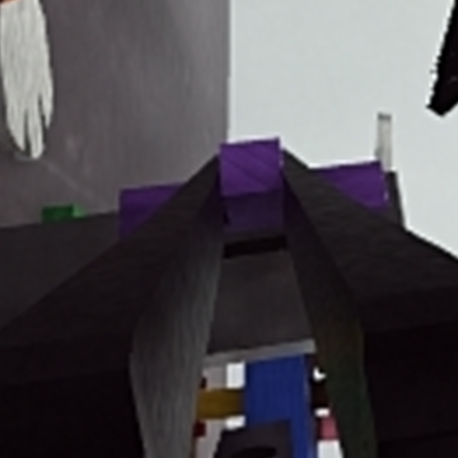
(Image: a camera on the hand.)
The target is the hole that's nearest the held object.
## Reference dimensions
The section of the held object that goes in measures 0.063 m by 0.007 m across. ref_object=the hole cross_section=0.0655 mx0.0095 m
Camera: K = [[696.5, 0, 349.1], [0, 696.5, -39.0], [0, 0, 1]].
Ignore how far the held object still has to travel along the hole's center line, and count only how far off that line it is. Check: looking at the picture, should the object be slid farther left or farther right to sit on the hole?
Farther left
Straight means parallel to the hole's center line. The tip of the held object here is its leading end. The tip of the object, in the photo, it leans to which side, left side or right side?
left
